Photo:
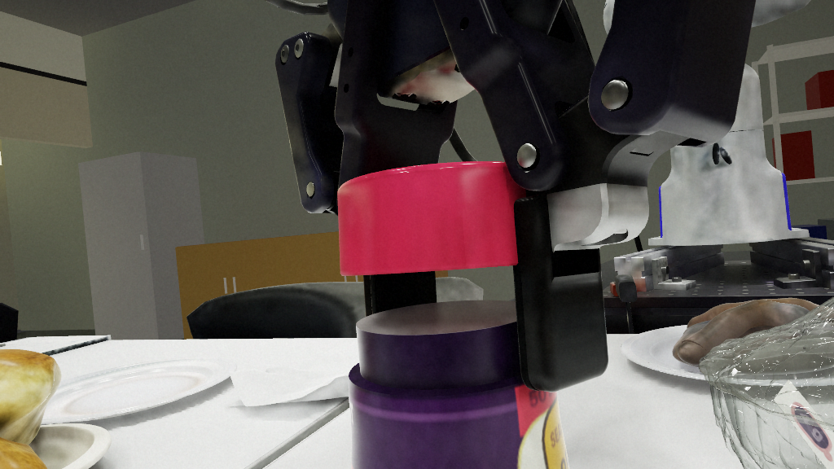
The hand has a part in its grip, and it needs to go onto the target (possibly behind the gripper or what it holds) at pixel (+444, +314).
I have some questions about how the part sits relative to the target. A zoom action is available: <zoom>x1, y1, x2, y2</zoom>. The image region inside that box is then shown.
<zoom>290, 60, 650, 420</zoom>
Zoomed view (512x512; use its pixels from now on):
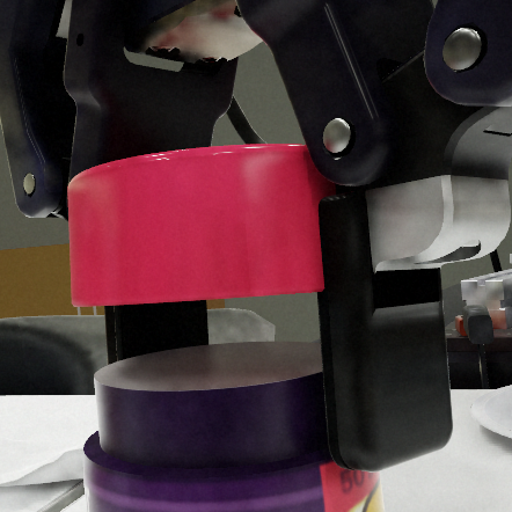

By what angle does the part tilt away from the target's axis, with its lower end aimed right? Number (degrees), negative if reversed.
-1

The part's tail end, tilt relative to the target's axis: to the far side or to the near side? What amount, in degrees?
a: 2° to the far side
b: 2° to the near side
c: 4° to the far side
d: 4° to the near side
c

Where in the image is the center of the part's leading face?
[225, 296]

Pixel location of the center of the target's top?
[220, 362]

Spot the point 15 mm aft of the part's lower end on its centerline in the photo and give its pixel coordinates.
[219, 206]

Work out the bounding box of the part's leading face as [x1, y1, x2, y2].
[71, 285, 382, 306]

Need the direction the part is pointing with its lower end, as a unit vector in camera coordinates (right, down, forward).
[0.07, 1.00, -0.06]

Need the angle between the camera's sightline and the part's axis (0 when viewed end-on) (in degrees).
89

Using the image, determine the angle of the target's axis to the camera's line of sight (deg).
80

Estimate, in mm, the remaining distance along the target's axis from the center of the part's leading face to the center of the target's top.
11 mm

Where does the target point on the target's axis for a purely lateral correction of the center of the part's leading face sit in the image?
[214, 297]

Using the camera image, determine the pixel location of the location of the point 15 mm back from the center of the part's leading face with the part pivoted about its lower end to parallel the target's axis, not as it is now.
[217, 205]

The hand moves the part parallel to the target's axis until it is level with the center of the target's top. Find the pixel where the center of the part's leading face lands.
[231, 361]
